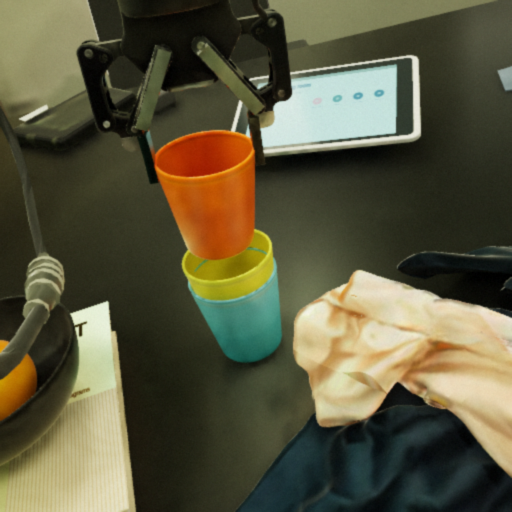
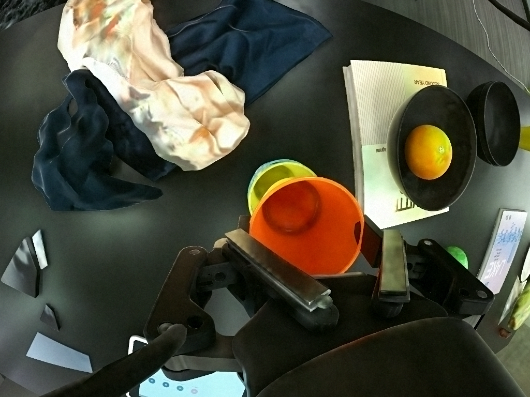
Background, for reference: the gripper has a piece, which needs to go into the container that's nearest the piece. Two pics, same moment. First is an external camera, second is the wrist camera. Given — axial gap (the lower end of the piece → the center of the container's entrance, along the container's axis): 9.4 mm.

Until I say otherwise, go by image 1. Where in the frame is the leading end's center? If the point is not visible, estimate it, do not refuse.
(221, 242)

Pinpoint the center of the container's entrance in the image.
(226, 253)

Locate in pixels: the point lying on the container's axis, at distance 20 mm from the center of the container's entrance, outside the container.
(220, 233)

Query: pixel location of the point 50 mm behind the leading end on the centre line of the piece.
(211, 191)

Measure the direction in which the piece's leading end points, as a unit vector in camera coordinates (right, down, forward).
[0.12, 0.80, 0.59]

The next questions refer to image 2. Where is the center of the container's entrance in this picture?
(287, 201)

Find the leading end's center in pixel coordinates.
(291, 206)

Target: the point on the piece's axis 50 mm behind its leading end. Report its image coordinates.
(300, 221)

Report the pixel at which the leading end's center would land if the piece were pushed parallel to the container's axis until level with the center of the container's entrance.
(289, 203)

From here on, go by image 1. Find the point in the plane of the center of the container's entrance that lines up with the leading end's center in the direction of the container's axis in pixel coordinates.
(223, 251)

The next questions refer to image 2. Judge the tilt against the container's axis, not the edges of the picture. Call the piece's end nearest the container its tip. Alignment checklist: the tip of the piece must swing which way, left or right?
left

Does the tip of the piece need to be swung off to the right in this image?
No.

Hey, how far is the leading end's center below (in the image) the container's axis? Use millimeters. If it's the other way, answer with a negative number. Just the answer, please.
3

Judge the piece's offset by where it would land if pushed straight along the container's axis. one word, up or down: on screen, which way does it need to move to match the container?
up

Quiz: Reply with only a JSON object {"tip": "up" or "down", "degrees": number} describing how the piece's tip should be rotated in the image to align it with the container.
{"tip": "up", "degrees": 2}

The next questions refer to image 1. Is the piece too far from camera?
Yes

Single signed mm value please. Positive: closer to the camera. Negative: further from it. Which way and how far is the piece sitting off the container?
-3
